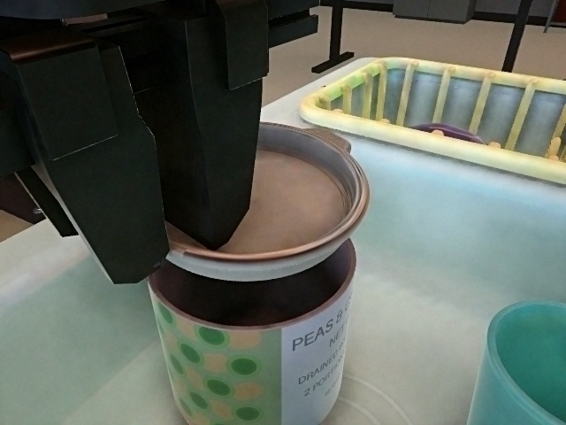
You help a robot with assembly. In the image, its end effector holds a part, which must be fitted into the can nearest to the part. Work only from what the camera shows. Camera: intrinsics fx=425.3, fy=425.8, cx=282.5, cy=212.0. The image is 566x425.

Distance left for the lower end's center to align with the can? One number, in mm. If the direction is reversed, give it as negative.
-0.4
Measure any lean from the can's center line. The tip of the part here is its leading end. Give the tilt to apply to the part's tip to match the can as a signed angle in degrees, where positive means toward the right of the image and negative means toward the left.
+2°
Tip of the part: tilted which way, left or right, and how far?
2° to the left
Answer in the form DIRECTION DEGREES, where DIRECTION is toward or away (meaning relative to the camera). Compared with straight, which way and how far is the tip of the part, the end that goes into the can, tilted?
away 6
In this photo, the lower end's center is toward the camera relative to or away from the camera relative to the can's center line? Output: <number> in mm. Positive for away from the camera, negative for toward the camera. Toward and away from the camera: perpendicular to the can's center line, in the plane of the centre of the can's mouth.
-0.3
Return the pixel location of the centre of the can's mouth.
(252,250)
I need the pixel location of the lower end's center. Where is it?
(248,203)
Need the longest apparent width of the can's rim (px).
199
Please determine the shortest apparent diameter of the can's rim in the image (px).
126
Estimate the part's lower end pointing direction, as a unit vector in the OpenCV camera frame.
[-0.04, 0.78, 0.63]
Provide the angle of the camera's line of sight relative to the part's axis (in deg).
52
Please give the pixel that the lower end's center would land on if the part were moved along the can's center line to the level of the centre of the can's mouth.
(250,250)
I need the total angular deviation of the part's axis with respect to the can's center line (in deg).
6
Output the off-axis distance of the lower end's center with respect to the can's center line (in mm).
0.5
